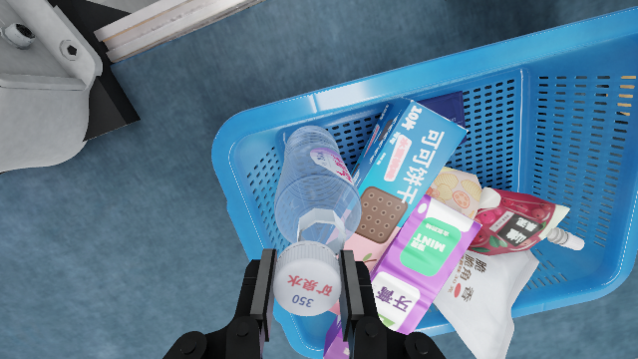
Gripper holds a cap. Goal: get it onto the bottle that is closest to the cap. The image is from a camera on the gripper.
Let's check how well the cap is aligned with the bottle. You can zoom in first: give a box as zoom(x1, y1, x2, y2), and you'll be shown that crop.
zoom(250, 170, 380, 300)
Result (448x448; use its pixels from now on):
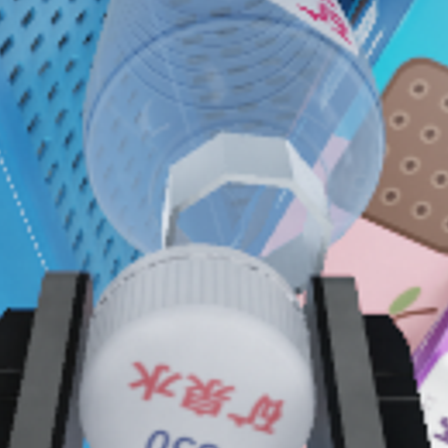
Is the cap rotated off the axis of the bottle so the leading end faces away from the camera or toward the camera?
away
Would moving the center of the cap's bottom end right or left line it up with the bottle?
right
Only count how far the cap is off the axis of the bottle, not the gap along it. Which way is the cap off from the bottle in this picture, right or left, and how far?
Left, 8 mm
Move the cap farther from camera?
No
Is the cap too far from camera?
Yes
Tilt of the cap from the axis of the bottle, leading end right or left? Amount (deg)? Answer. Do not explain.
right, 1.2 degrees
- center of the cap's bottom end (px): x=198, y=338
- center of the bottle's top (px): x=246, y=246
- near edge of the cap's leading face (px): x=191, y=243
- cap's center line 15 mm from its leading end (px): x=197, y=404
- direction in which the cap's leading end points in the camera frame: [-0.03, -0.31, 0.95]
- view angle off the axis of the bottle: 35.0 degrees
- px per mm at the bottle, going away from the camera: 5.3
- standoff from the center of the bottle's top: 9 mm
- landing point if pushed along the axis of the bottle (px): x=197, y=301
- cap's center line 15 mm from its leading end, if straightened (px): x=200, y=410
